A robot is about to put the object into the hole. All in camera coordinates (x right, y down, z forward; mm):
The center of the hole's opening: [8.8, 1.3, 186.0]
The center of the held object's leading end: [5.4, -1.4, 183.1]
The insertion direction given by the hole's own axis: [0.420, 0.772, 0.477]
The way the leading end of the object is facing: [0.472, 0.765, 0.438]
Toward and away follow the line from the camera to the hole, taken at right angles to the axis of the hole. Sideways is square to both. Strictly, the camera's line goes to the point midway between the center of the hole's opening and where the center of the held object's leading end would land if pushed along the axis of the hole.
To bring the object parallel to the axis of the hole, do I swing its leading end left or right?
Left
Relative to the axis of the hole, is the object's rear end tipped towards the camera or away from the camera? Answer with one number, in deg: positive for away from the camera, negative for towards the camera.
2.4
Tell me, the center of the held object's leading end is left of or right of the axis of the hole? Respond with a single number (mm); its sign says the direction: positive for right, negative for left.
-1.7
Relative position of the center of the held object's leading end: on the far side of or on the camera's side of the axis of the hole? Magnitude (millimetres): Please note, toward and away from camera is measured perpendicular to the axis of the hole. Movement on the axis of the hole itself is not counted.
0.7 mm to the camera's side
